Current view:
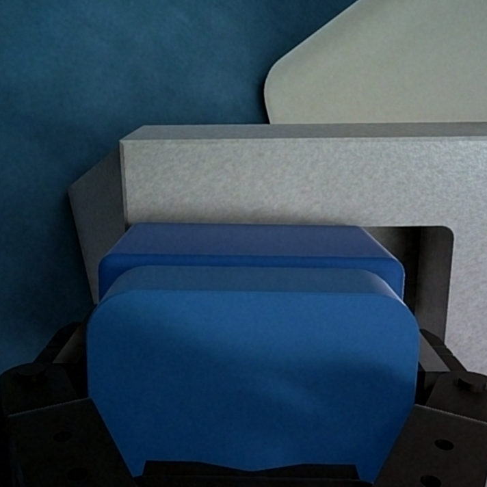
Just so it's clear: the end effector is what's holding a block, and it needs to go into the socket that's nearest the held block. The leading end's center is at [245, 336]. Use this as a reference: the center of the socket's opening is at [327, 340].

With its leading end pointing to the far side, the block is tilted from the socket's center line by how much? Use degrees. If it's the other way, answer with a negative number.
4
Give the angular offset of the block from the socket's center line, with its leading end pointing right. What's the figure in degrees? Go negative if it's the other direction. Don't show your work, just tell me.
-1
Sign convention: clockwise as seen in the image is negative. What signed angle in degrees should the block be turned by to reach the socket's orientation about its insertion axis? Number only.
2
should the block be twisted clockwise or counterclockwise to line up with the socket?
counterclockwise
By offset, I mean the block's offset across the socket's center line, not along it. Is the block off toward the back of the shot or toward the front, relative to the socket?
Toward the front
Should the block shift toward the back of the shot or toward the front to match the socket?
Toward the back
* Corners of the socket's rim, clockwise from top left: [206, 228], [455, 225], [435, 440], [212, 443]
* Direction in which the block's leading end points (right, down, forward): [-0.01, -0.19, 0.98]
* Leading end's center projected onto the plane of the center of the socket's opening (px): [245, 331]
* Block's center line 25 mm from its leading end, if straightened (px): [247, 383]
